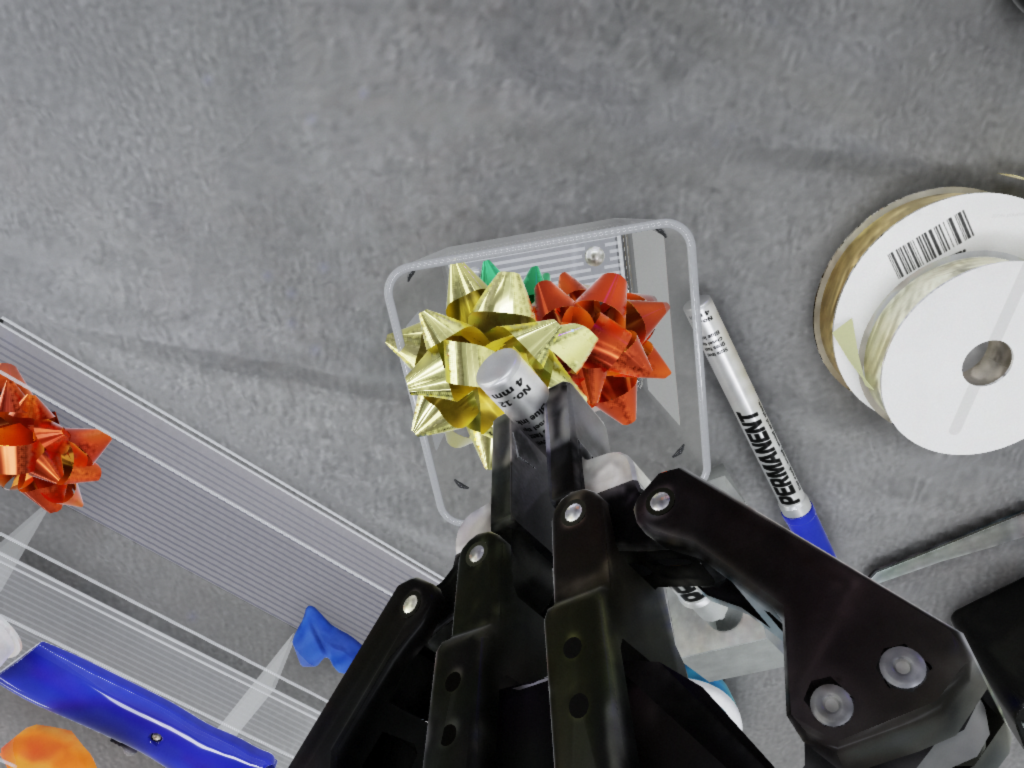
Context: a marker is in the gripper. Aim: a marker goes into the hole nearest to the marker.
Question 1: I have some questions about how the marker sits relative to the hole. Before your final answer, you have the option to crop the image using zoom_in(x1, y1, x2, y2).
zoom_in(670, 560, 790, 680)
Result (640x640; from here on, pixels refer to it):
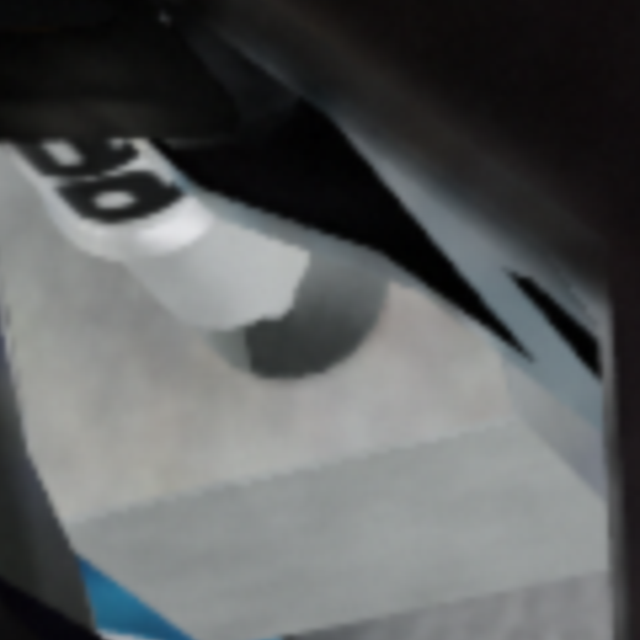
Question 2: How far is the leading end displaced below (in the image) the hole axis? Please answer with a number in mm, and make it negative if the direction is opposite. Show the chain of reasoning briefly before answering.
Leading end at (278, 303), hole at (283, 273)
Gap along the axis ≈ 4.5 mm
Pushed straight in, it lands at (302, 325)
Its miss has a component of 54.8 px toward the bottom of the picture
Scale that way ≈ 14.88 px/mm
Offset = 54.8 / 14.88 = 3.7 mm
=> 3.7
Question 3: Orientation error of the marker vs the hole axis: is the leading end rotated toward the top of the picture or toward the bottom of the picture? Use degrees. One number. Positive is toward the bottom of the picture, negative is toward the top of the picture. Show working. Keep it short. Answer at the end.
Leading end at (278, 303)
10 mm back along its center line: (215, 233)
If it were straight, that would be at (223, 251)
The difference has a component of 19.5 px toward the top of the picture
At about 15.32 px/mm, that's 19.5 / 15.32 = 1.3 mm
Its tail end leans asin(1.3 / 10) = 7° that way, so its leading end points toward the bottom of the picture
=> 7
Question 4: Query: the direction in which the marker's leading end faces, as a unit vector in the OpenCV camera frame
[0.57, 0.63, 0.53]
